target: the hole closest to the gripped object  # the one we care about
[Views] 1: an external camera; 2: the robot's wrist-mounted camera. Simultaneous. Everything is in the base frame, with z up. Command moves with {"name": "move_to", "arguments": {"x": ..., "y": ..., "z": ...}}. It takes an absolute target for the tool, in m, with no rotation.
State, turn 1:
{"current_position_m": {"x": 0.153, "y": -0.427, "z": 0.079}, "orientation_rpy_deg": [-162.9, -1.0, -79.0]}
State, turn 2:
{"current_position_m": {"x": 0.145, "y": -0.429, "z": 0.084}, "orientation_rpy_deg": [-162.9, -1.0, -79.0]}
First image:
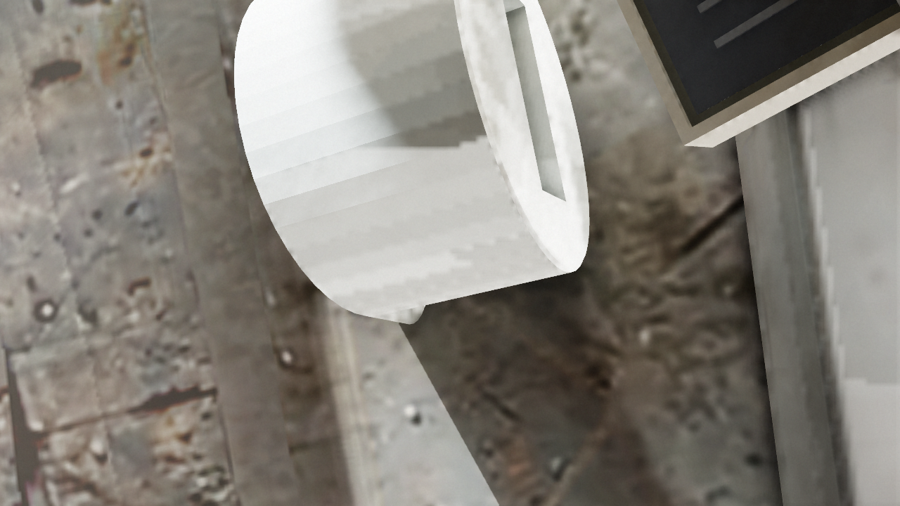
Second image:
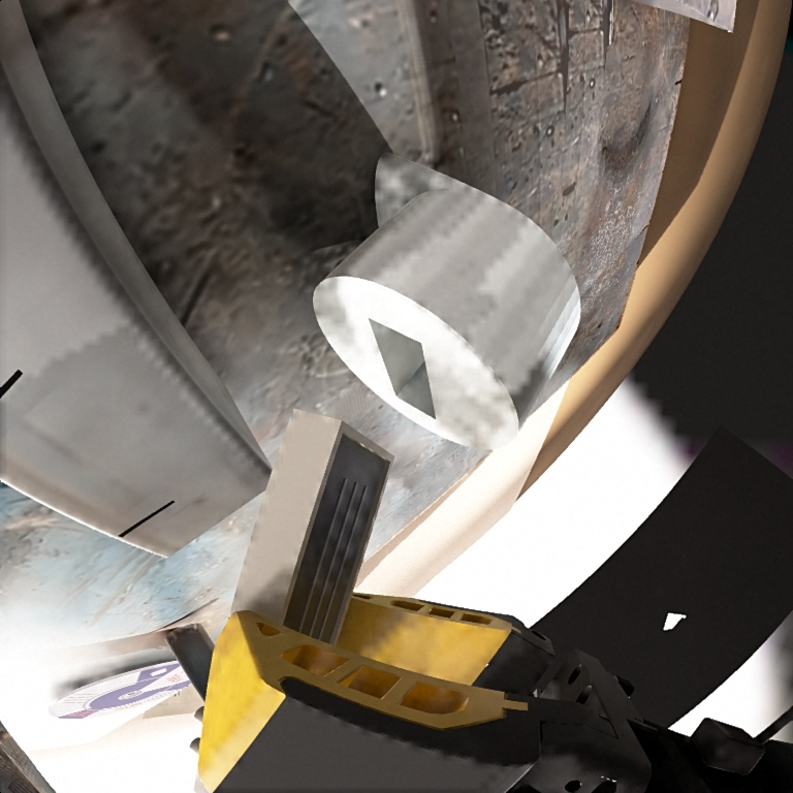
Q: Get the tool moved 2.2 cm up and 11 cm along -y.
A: {"name": "move_to", "arguments": {"x": 0.145, "y": -0.539, "z": 0.106}}
